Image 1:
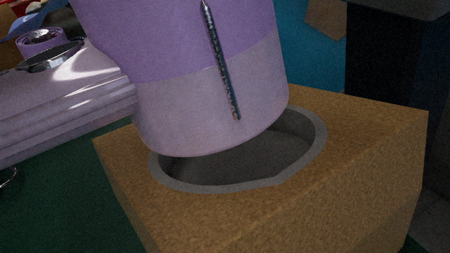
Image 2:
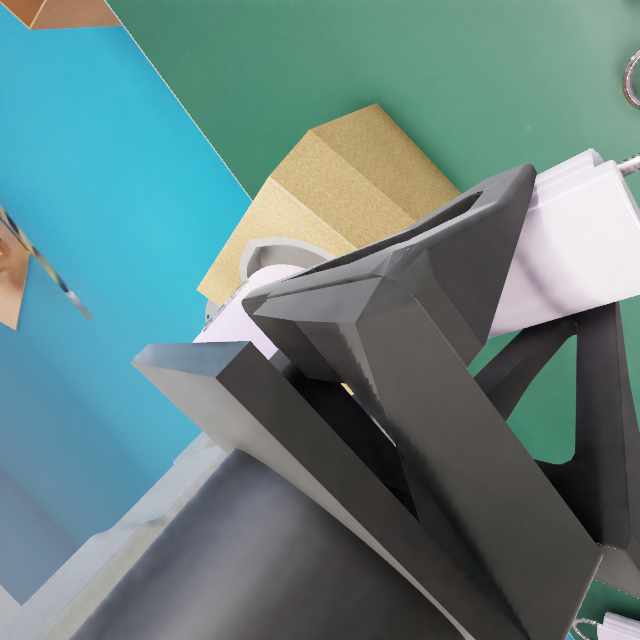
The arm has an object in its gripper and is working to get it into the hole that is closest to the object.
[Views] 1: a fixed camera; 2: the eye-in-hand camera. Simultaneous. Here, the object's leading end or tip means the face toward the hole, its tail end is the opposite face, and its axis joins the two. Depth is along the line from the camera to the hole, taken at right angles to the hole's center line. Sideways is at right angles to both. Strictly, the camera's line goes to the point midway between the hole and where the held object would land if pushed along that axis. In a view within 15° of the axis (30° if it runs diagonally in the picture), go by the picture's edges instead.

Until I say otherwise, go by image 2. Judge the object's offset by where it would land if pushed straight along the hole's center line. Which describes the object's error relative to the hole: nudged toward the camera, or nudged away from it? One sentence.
It's nudged toward the camera.
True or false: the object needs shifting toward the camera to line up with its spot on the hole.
False
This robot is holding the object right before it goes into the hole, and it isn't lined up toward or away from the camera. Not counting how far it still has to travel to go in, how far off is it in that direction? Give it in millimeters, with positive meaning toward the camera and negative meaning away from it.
+4.9 mm
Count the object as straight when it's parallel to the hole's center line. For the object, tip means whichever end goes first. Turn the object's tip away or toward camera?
toward
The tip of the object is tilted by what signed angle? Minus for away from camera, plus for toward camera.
-8°
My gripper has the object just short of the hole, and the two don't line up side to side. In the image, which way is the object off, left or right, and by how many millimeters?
Right, 3.8 mm
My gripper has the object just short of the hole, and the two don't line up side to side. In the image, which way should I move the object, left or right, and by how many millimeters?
Left, 3.8 mm
